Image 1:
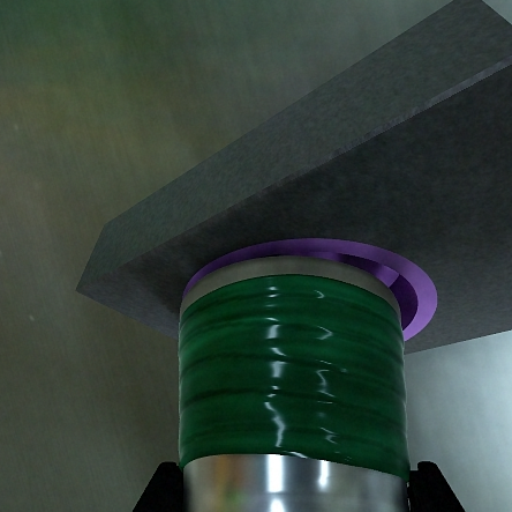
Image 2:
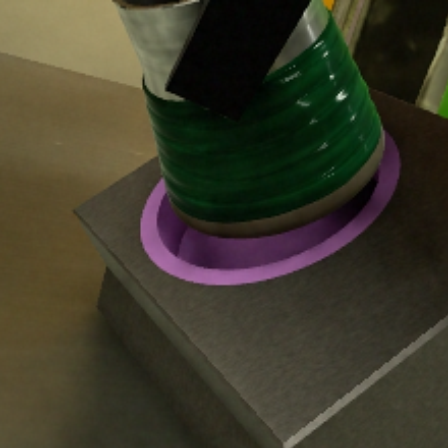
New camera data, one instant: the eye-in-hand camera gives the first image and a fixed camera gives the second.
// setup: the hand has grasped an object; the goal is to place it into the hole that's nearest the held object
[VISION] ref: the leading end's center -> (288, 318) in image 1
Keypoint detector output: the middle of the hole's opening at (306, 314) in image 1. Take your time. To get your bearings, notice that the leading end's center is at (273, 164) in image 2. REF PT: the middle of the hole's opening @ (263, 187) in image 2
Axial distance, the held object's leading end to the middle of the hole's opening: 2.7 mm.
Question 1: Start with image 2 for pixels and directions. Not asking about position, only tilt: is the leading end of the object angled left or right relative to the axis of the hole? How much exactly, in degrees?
1 deg left

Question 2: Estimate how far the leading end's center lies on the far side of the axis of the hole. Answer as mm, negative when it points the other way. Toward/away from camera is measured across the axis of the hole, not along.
4.3

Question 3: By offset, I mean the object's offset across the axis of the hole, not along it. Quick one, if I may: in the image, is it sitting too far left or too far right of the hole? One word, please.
right
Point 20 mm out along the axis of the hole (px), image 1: (310, 394)
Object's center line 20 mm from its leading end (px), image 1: (289, 401)
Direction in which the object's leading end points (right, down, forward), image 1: [0.04, -0.67, 0.74]
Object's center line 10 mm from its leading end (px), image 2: (263, 132)
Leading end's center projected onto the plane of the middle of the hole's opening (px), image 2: (276, 172)
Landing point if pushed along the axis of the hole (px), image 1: (288, 308)
